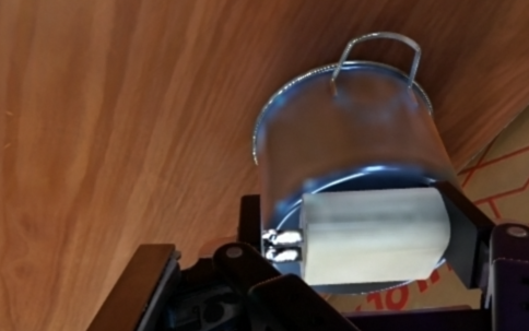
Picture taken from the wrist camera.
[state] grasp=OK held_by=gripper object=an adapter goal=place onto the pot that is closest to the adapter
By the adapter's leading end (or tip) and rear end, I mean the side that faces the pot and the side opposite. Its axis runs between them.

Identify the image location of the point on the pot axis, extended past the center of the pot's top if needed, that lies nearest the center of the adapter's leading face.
(369, 251)

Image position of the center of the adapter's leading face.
(361, 212)

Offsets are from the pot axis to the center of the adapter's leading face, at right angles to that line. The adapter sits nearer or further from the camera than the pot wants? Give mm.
Nearer, 27 mm.

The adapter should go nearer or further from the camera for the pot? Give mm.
Further, 27 mm.

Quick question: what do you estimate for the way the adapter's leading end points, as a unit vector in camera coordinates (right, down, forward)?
[-0.04, -0.80, 0.60]

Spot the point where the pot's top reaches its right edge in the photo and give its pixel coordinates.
(472, 222)

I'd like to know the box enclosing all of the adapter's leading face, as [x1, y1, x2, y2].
[298, 184, 433, 236]

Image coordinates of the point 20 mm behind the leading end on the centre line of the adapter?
(370, 258)

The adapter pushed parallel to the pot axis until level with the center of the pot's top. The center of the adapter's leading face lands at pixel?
(359, 206)

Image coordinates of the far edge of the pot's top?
(380, 293)

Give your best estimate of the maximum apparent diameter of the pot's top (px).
204 px

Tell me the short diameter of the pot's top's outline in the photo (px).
118 px

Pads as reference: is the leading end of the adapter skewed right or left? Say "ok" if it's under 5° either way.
ok

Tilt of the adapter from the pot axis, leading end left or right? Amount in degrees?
Right, 2°

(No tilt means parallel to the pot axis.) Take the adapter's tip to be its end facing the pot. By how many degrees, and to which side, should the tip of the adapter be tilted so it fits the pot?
2° to the left

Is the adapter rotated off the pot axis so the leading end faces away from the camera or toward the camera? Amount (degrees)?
Toward, 6°

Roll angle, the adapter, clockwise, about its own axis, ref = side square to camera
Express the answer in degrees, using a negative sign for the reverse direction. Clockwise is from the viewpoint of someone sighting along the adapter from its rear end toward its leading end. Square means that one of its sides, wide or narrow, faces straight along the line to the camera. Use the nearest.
15

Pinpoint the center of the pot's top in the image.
(367, 245)
